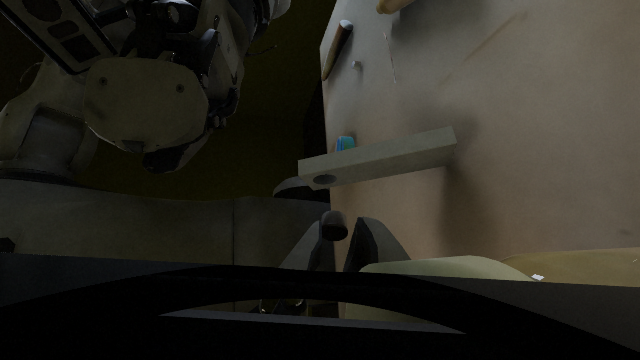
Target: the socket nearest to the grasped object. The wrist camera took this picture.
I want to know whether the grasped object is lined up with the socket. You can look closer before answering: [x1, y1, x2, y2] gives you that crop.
[300, 150, 430, 280]
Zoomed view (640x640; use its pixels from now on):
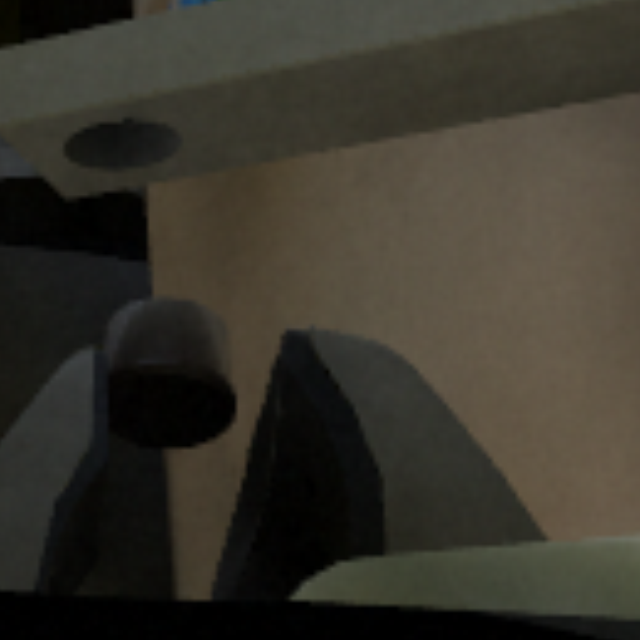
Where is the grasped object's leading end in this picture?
(167, 335)
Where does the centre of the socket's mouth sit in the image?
(122, 146)
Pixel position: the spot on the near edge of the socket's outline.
(119, 120)
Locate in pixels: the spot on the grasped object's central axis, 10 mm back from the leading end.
(165, 405)
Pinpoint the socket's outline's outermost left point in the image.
(62, 151)
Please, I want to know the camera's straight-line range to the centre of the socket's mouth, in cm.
16.6 cm
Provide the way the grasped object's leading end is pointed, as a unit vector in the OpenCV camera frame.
[0.07, -0.70, 0.71]
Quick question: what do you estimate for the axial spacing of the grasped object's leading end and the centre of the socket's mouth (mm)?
27.6
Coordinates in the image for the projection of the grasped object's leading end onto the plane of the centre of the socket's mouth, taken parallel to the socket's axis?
(149, 130)
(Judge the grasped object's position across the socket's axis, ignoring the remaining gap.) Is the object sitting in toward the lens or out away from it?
in
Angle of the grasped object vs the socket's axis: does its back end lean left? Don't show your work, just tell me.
yes
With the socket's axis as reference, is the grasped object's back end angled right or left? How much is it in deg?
6 degrees left
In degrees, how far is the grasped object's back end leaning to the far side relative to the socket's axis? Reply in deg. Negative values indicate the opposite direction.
-22
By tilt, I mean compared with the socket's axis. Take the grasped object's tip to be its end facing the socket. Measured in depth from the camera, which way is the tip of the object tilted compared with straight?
Away from the camera
